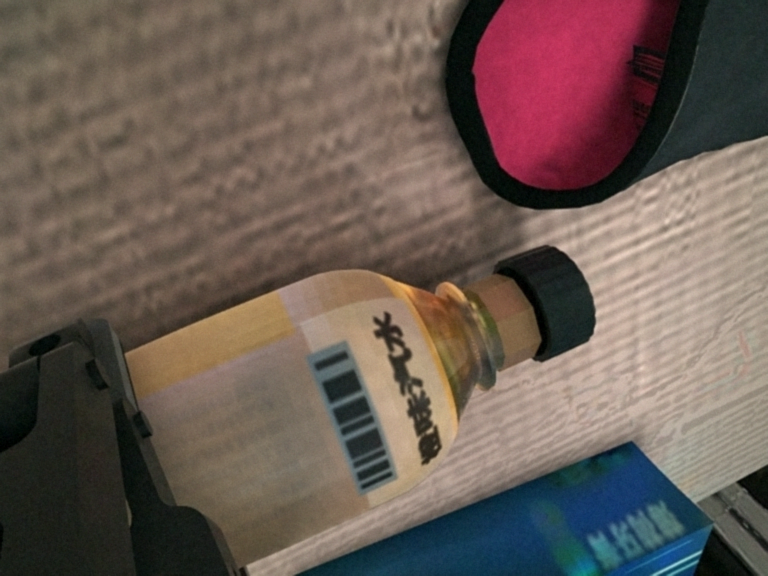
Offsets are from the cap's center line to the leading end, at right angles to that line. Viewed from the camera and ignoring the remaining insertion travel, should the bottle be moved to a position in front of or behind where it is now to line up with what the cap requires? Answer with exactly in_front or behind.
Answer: in_front

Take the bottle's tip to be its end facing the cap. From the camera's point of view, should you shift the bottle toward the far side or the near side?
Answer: The near side

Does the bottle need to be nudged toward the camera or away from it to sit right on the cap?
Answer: Toward it
